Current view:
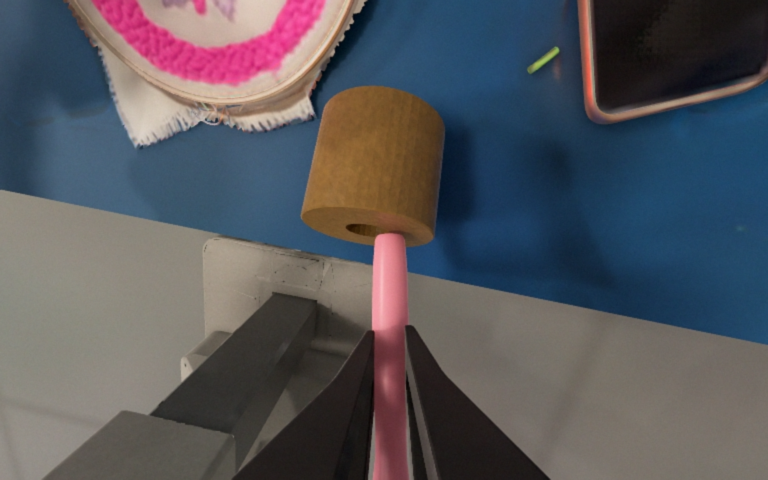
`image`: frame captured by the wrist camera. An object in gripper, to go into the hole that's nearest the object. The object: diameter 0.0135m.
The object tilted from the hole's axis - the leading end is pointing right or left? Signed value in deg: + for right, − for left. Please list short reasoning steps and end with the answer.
Leading end at (389, 236)
50 mm back along its center line: (390, 373)
If it were straight, that would be at (370, 372)
The difference has a component of 19.6 px right
At about 2.82 px/mm, that's 19.6 / 2.82 = 7.0 mm
Its rear end leans asin(7.0 / 50) = 8° that way, so its leading end points left
Answer: -8
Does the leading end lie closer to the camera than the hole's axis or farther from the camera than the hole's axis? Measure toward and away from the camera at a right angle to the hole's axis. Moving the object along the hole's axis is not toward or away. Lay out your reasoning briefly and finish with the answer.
Leading end at (389, 236), hole at (367, 230)
Gap along the axis ≈ 2.7 mm
Pushed straight in, it lands at (390, 230)
Its miss has a component of 4.1 px closer to the camera
Scale that way ≈ 0.65 px/mm
Offset = 4.1 / 0.65 = 6.3 mm
Answer: closer
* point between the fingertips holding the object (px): (389, 341)
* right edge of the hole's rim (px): (389, 234)
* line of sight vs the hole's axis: 75°
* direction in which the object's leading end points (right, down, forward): [0.00, -0.97, 0.23]
